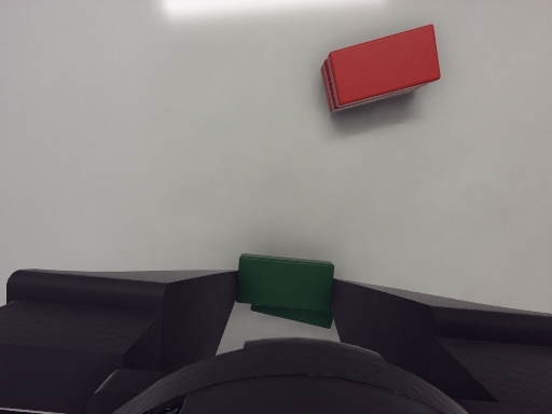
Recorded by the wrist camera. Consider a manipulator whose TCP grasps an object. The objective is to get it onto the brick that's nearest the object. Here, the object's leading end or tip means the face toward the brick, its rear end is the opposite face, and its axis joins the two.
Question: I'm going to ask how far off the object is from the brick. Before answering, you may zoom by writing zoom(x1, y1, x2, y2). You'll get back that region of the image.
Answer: zoom(190, 200, 400, 410)
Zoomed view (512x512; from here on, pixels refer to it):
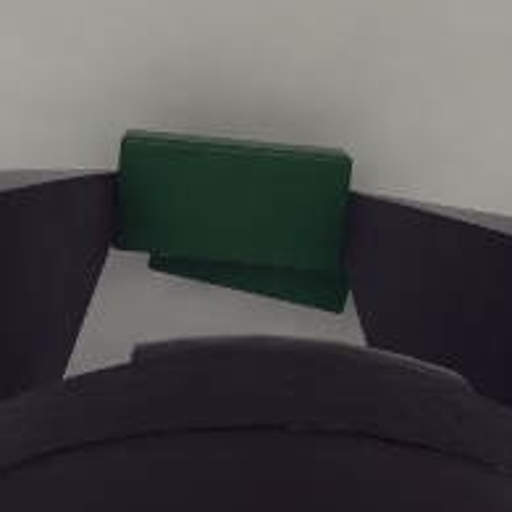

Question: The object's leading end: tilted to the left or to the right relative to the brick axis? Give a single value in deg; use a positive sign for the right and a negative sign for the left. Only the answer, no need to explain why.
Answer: -1

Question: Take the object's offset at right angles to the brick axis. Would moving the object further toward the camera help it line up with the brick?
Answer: No

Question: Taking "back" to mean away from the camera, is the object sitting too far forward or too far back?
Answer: too far forward

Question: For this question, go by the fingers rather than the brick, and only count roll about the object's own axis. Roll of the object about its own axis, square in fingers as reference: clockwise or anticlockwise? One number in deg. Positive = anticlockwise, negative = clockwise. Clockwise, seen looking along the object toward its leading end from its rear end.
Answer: -1

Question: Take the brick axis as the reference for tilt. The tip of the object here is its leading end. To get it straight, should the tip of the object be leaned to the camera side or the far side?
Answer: Lean it 6° to the camera side.

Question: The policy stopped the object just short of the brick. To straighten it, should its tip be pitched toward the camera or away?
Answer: Its tip should be pitched toward the camera.

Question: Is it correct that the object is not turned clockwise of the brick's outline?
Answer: Yes

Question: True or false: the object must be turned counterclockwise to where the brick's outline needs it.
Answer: False
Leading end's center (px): (230, 192)
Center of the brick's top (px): (257, 248)
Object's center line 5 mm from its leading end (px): (231, 201)
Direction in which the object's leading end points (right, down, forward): [0.02, -0.07, 1.00]
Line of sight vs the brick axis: 29°
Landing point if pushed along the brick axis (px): (230, 177)
